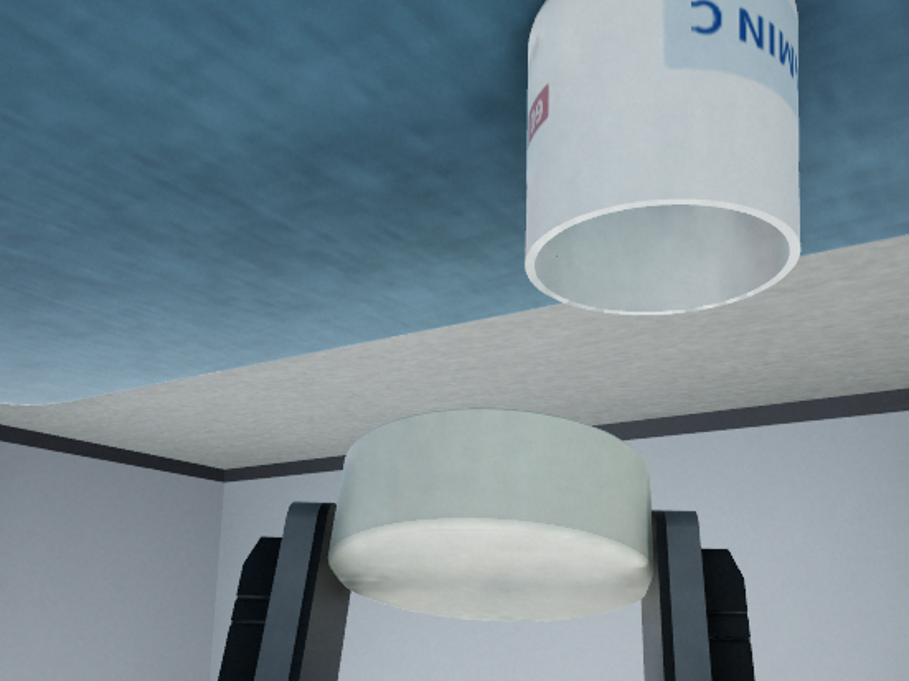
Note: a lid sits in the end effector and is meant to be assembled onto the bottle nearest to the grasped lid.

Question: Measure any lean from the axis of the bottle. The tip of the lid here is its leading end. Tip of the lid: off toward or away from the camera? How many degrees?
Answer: Away, 14°
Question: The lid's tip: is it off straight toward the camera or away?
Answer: Away, by 14°.
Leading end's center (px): [496, 479]
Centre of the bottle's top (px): [658, 266]
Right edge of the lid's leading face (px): [649, 480]
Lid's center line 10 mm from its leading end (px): [493, 532]
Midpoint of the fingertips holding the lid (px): [492, 547]
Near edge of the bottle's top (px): [674, 198]
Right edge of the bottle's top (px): [797, 263]
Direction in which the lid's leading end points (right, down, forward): [0.05, -0.93, 0.37]
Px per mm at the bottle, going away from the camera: 2.4
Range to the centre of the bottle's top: 15.9 cm
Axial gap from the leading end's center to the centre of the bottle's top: 40.2 mm
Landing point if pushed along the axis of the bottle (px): [502, 263]
